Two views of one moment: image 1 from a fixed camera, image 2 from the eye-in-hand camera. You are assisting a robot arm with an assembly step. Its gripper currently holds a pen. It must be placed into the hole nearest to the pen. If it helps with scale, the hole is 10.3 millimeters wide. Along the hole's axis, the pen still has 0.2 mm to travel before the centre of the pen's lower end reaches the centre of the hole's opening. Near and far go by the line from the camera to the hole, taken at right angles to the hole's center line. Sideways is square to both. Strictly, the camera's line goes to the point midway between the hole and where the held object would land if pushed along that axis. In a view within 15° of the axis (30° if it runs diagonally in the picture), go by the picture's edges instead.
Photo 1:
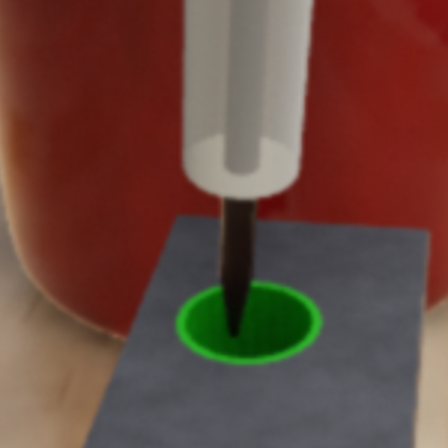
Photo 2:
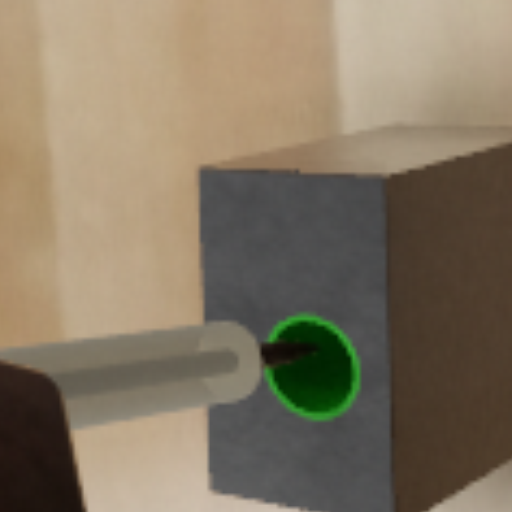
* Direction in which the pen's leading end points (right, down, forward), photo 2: [0.74, 0.02, 0.68]
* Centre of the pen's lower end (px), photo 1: [233, 334]
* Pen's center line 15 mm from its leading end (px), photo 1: [241, 177]

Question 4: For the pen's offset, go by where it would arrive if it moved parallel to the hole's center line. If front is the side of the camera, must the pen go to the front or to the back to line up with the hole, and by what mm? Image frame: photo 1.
To the back, 2.1 mm.

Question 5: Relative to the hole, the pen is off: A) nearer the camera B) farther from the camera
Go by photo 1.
A

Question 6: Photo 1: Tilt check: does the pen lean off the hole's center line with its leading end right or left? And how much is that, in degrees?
4° left
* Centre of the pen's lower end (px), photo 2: [316, 347]
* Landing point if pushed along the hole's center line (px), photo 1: [233, 336]
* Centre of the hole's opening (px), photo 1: [248, 320]
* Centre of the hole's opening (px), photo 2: [311, 367]
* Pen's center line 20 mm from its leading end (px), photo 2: [204, 364]
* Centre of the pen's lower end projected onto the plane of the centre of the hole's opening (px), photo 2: [317, 347]

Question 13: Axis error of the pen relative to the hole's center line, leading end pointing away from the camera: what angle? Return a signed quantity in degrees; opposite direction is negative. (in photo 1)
+7

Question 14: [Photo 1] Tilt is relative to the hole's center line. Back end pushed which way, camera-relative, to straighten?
Away from the camera.
